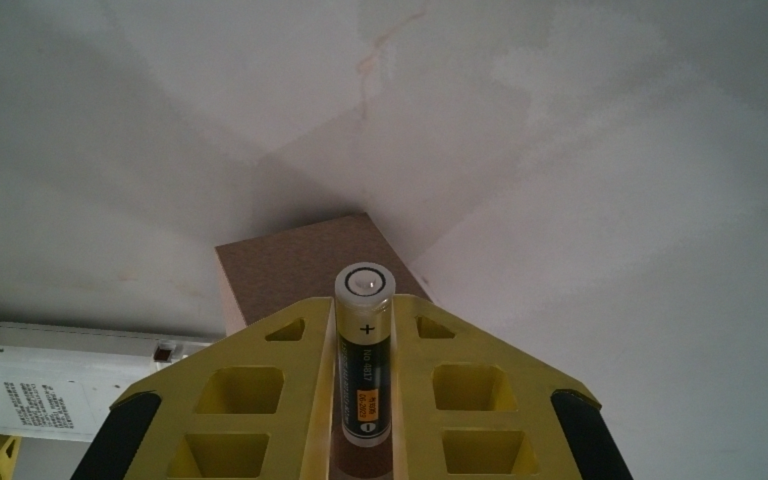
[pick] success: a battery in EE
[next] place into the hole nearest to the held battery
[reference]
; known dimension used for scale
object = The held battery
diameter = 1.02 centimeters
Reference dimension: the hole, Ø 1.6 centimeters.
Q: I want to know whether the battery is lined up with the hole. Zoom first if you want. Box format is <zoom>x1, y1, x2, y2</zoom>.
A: <zoom>250, 230, 500, 480</zoom>
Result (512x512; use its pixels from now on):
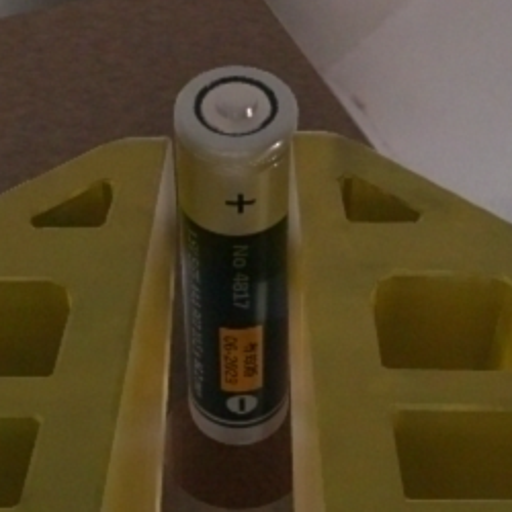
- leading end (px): [239, 404]
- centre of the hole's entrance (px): [238, 440]
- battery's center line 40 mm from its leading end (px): [236, 135]
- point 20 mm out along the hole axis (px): [242, 312]
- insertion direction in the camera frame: [-0.04, 0.79, 0.61]
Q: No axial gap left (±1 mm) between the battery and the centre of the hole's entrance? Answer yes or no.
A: no
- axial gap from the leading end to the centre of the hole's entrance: 3.4 mm
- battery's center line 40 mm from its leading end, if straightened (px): [249, 112]
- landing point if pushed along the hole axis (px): [238, 424]
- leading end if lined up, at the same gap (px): [238, 420]
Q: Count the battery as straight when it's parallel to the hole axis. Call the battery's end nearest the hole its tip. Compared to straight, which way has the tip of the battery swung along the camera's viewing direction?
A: Away from the camera
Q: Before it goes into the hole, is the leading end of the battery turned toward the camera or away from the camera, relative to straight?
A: away
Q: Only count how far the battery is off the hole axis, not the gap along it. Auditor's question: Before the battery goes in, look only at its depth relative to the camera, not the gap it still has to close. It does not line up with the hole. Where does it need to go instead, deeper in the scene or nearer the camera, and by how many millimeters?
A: Nearer the camera, 2.0 mm
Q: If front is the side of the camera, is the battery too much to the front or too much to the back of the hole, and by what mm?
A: Too much to the back, 2.0 mm.
